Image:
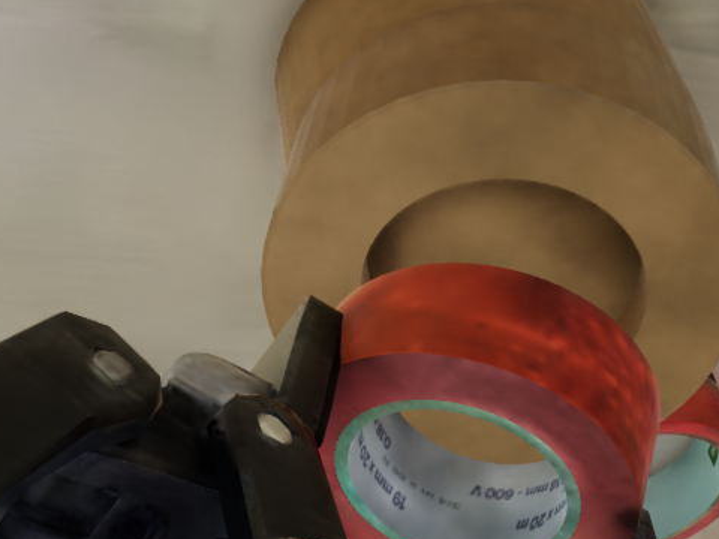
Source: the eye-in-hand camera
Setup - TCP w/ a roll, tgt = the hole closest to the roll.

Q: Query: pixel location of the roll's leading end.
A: (487,391)

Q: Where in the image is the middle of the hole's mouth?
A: (503,298)

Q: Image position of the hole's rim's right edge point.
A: (647,299)

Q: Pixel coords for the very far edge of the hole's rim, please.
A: (502,406)

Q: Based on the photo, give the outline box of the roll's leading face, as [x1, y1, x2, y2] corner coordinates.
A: [321, 259, 661, 504]

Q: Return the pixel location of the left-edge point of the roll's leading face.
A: (321,366)

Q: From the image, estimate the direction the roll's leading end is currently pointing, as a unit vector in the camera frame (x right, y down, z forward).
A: [0.18, -0.60, 0.78]

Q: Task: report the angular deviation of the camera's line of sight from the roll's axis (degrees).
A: 47°

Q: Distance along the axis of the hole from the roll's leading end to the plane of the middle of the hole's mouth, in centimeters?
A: 3.98 cm

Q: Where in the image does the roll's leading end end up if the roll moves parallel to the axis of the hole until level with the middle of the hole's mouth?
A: (489,244)

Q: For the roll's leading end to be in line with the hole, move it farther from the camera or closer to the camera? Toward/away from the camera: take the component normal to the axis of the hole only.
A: Farther

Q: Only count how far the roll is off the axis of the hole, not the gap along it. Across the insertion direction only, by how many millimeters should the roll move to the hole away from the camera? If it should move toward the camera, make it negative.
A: +12.2 mm

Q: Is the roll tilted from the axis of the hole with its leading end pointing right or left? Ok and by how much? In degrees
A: Right, 12°

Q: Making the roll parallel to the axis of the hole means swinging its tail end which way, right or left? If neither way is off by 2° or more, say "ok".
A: Right

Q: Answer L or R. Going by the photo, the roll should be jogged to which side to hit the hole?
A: R

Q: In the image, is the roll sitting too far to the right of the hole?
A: No

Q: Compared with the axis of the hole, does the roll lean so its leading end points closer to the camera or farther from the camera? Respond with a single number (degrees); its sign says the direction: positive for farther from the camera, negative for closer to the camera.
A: -5

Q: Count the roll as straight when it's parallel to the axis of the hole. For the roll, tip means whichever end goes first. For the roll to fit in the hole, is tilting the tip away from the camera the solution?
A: Yes
